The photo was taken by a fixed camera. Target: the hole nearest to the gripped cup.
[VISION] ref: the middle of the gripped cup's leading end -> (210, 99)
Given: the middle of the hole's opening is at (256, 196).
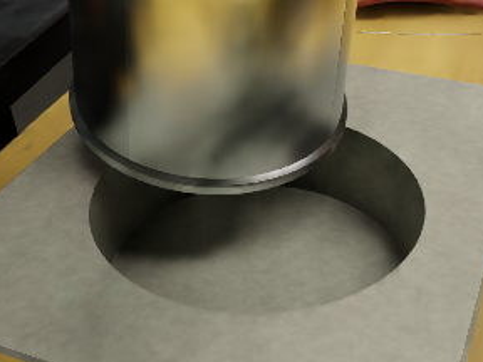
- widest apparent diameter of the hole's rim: 336 px
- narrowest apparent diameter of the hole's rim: 200 px
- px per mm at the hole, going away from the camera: 2.8
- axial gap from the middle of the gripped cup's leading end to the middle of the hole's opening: 6.1 mm
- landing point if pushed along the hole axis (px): (211, 122)
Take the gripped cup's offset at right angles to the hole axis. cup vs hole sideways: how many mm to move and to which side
9.3 mm, right
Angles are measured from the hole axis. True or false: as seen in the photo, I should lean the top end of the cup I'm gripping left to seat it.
True
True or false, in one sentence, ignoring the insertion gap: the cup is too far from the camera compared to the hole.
True, it is too far from the camera.
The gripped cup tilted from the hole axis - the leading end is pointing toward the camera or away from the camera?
away
